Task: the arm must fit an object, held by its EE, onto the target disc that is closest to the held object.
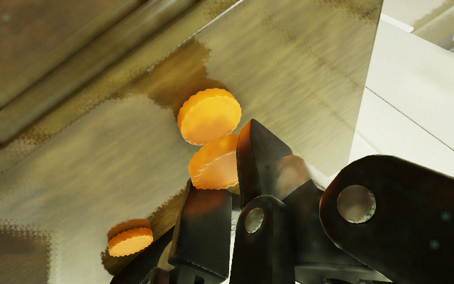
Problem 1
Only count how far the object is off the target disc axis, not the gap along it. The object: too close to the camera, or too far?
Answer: Too close
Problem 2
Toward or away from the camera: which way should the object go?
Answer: Away from the camera
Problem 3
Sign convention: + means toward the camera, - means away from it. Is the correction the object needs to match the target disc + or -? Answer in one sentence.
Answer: The correction is -.
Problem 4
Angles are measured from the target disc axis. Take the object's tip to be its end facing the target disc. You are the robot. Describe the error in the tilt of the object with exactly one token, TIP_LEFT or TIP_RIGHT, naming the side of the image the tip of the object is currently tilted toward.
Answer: TIP_RIGHT
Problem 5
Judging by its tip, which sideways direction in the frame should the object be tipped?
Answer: Left
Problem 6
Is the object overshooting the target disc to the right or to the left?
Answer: left
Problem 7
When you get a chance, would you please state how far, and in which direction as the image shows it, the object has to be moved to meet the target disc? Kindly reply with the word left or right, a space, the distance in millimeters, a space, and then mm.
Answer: right 2.4 mm
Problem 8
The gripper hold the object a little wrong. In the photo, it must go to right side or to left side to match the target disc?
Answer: Right side
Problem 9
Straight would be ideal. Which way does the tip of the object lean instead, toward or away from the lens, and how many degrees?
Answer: Toward the lens, 4°
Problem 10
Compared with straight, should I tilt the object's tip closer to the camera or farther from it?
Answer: Farther from the camera.
